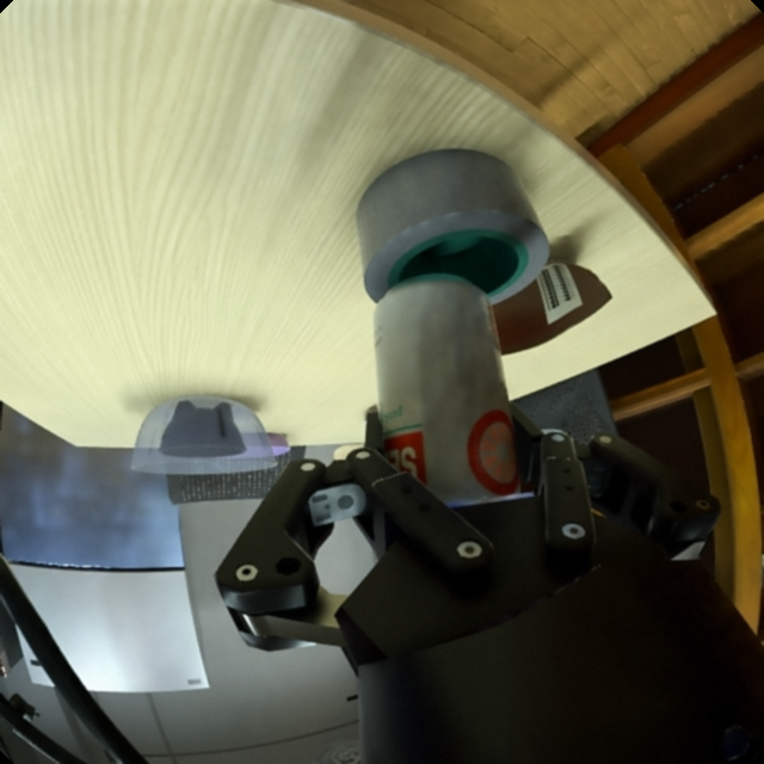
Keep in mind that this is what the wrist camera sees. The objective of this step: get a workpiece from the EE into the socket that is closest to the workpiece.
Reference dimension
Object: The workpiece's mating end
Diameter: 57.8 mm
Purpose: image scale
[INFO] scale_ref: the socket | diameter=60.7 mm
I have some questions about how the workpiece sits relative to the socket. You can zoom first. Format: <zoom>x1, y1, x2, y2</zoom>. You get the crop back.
<zoom>310, 160, 710, 560</zoom>
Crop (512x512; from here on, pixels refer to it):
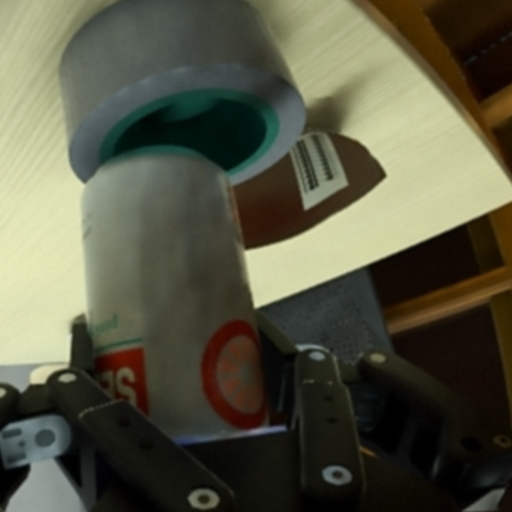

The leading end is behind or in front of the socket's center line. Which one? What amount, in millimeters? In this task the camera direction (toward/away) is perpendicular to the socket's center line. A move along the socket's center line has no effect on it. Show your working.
Leading end at (153, 177), socket at (190, 147)
Gap along the axis ≈ 7.8 mm
Pushed straight in, it lands at (149, 160)
Its miss has a component of 4.3 px away from the viewer
Scale that way ≈ 1.29 px/mm
Offset = 4.3 / 1.29 = 3.3 mm
Final answer: behind, 3.3 mm

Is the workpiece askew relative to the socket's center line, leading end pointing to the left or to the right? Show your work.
Leading end at (153, 177)
50 mm back along its center line: (169, 304)
If it were straight, that would be at (178, 304)
The difference has a component of 8.7 px to the left
At about 2.87 px/mm, that's 8.7 / 2.87 = 3.0 mm
Its tail end leans asin(3.0 / 50) = 3° that way, so its leading end points to the right
Final answer: right
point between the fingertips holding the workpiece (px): (166, 338)
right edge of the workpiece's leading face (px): (213, 167)
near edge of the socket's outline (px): (183, 101)
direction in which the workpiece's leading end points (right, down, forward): [-0.06, -0.95, 0.30]
